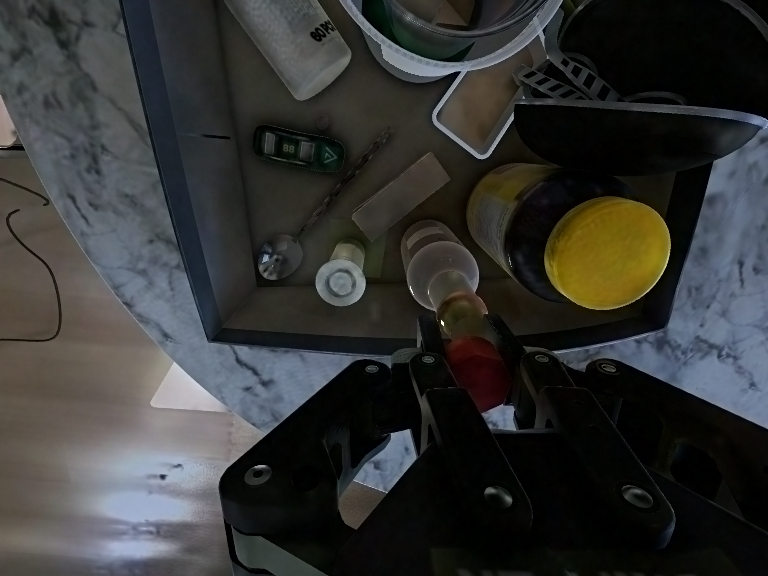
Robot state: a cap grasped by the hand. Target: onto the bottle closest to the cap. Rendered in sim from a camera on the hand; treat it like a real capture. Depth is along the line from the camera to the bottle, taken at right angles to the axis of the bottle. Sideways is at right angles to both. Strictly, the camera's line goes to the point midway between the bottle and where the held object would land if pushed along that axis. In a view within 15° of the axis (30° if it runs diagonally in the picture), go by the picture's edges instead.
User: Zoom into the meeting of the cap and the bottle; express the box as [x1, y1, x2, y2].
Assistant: [360, 280, 510, 430]
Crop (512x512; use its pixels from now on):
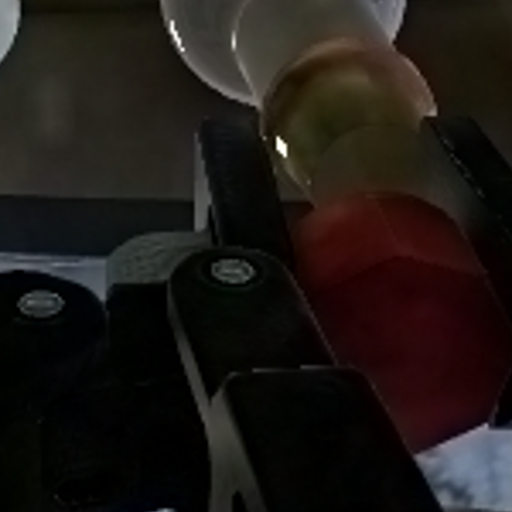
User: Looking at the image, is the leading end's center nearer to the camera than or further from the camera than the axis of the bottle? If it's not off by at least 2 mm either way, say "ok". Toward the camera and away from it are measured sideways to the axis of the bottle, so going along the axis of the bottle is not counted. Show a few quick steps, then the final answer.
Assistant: Leading end at (371, 285), bottle at (377, 183)
Gap along the axis ≈ 34.4 mm
Pushed straight on, it lands at (317, 153)
Its miss has a component of 50.3 px nearer to the camera
Scale that way ≈ 6.55 px/mm
Offset = 50.3 / 6.55 = 7.7 mm
Final answer: Nearer
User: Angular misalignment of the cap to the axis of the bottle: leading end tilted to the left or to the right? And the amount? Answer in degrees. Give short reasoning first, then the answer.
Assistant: Leading end at (371, 285)
10 mm back along its center line: (392, 334)
If it were straight, that would be at (392, 335)
The difference has a component of 0.8 px to the right
At about 9.67 px/mm, that's 0.8 / 9.67 = 0.1 mm
Its tail end leans asin(0.1 / 10) = 1° that way, so its leading end points to the left
Final answer: Left, 1°
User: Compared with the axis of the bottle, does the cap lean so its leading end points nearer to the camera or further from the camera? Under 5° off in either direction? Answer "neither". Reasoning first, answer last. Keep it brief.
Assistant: If it were straight, the cap would be seen about 33° from end-on
It's seen about 32° from end-on
Its tail end leans 33 - 32 = 1° nearer to the camera, so its leading end points further from the camera
Final answer: neither
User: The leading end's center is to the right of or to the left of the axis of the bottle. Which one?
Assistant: Left
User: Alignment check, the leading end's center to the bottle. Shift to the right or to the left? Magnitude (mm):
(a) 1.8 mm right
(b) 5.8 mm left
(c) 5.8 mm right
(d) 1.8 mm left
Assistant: c
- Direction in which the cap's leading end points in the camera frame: [-0.01, -0.32, 0.95]
